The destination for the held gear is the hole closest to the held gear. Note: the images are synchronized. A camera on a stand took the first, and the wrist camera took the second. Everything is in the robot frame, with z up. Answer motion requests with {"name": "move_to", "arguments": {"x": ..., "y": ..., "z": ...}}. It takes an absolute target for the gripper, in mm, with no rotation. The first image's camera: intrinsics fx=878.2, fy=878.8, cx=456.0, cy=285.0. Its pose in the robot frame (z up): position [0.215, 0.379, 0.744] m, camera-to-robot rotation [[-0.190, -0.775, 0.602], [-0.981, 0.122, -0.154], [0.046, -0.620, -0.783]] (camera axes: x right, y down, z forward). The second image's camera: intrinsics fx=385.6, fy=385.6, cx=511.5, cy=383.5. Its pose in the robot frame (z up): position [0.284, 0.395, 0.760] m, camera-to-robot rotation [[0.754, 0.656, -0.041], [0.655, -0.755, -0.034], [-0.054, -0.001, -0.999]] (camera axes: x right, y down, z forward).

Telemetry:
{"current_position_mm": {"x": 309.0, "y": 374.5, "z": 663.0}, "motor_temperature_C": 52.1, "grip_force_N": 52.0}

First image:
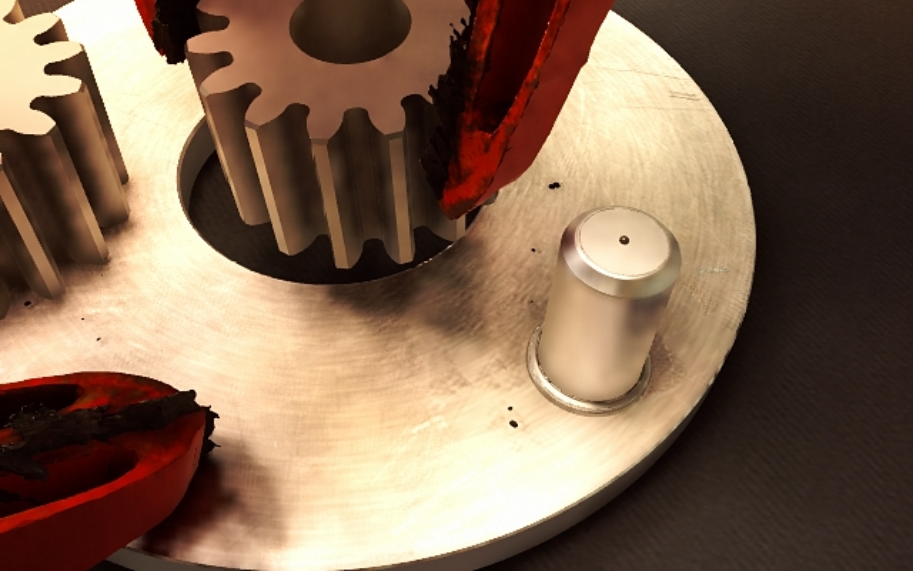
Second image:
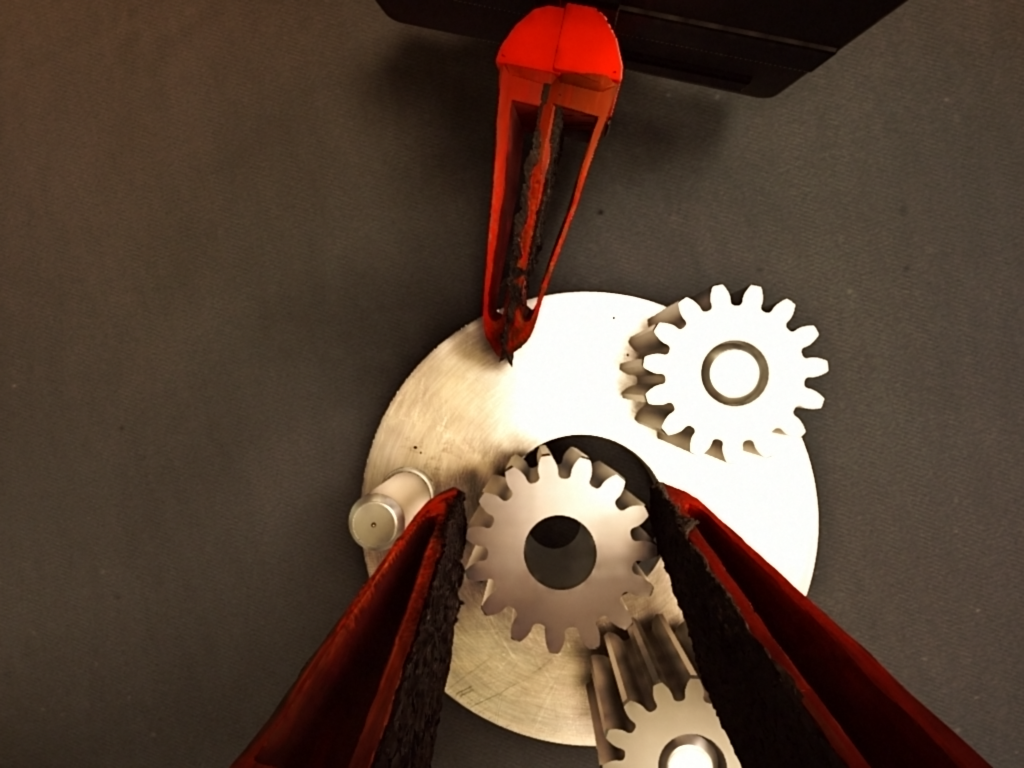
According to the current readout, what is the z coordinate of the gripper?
663.0 mm
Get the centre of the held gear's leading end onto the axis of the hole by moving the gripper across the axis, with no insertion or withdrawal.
{"name": "move_to", "arguments": {"x": 317.3, "y": 378.8, "z": 663.0}}
